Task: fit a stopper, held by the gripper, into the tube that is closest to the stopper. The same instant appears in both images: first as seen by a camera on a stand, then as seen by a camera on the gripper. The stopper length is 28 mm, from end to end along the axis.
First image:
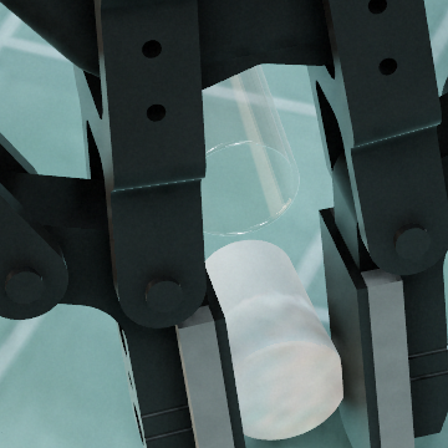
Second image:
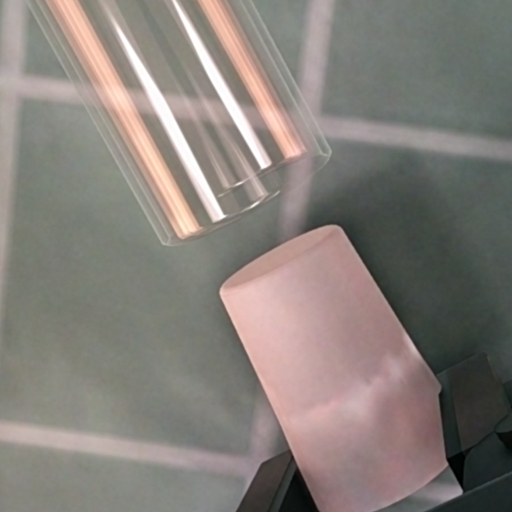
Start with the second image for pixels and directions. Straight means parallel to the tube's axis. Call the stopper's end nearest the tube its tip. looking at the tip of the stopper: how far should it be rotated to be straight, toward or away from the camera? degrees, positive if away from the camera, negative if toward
-4°
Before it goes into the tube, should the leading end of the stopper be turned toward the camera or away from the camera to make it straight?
toward
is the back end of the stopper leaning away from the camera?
no
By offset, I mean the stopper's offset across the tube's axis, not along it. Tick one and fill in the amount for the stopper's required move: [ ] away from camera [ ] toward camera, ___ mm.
Toward camera, 10.4 mm
